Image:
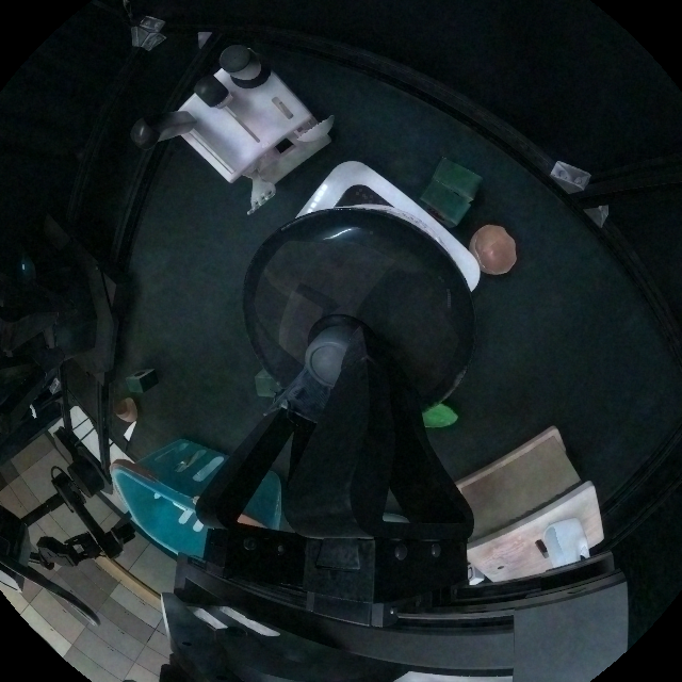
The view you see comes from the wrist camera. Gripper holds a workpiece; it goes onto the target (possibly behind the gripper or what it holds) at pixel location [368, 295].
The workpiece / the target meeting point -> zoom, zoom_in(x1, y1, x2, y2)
zoom_in(180, 140, 520, 480)
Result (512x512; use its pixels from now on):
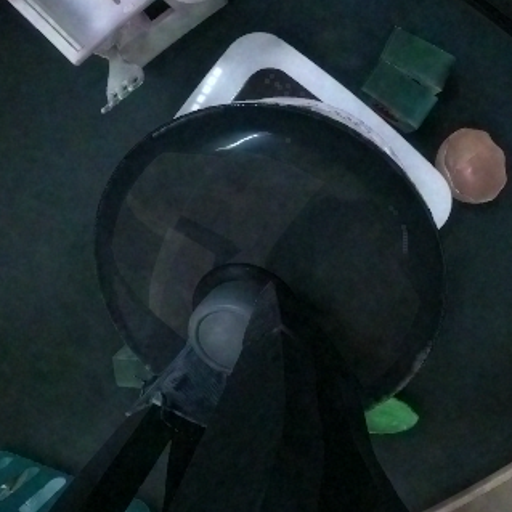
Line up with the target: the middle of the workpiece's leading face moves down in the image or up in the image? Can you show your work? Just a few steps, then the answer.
Leading end at (259, 287), target at (283, 235)
Gap along the axis ≈ 47.9 mm
Pushed straight on, it lands at (276, 255)
Its miss has a component of 20.5 px down in the image
Scale that way ≈ 2.33 px/mm
Offset = 20.5 / 2.33 = 8.8 mm
Final answer: Up
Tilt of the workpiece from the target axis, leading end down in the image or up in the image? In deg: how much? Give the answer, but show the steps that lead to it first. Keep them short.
Leading end at (259, 287)
30 mm back along its center line: (229, 343)
If it were straight, that would be at (240, 320)
The difference has a component of 25.5 px down in the image
At about 3.55 px/mm, that's 25.5 / 3.55 = 7.2 mm
Its tail end leans asin(7.2 / 30) = 14° that way, so its leading end points up in the image
Final answer: Up, 14°
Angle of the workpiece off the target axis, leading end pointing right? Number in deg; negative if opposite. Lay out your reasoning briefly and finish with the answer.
Leading end at (259, 287)
30 mm back along its center line: (229, 343)
If it were straight, that would be at (240, 320)
The difference has a component of 11.8 px left
At about 3.78 px/mm, that's 11.8 / 3.78 = 3.1 mm
Its tail end leans asin(3.1 / 30) = 6° that way, so its leading end points right
Final answer: 6
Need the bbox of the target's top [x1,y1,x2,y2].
[153, 97, 419, 360]
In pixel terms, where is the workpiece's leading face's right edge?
(442, 309)
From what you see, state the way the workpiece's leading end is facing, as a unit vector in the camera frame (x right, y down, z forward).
[0.29, -0.52, 0.80]
